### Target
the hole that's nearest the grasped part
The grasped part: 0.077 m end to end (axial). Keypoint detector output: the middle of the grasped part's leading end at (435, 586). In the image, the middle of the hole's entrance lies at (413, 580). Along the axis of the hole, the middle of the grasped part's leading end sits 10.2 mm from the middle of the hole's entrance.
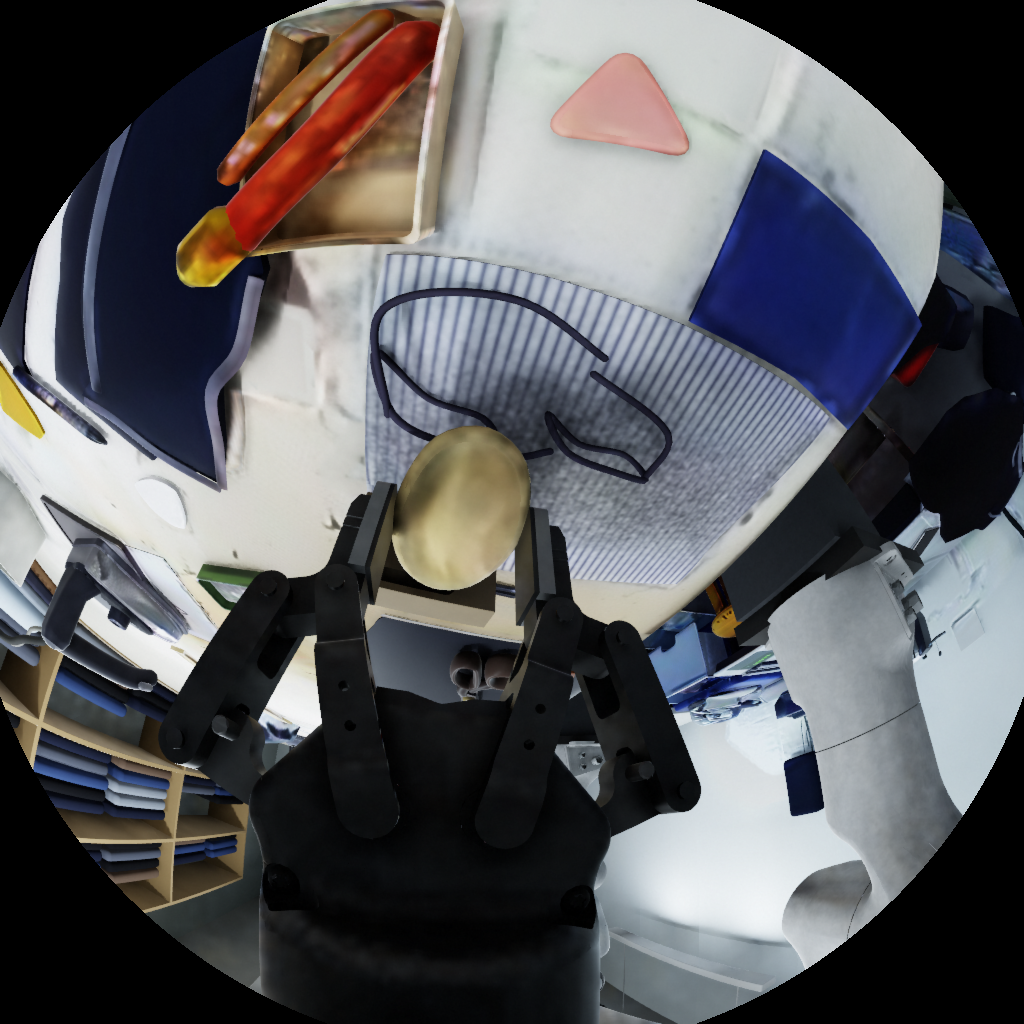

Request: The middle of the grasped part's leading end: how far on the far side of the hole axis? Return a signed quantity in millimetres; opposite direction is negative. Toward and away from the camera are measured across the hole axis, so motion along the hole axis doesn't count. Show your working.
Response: Leading end at (435, 586), hole at (413, 580)
Gap along the axis ≈ 10.2 mm
Pushed straight in, it lands at (431, 597)
Its miss has a component of 10.0 px towards the camera
Scale that way ≈ 1.88 px/mm
Offset = 10.0 / 1.88 = 5.3 mm
So: -5.3
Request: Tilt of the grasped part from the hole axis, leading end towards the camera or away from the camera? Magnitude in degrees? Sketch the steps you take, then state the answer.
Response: Leading end at (435, 586)
50 mm back along its center line: (466, 496)
If it were straight, that would be at (465, 512)
The difference has a component of 15.6 px away from the camera
At about 2.12 px/mm, that's 15.6 / 2.12 = 7.4 mm
Its rear end leans asin(7.4 / 50) = 9° that way, so its leading end points towards the camera
So: towards, 9 deg
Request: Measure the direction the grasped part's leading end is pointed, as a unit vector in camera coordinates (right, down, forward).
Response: [-0.34, 0.74, 0.58]
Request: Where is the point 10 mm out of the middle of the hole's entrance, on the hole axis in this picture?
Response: (417, 569)
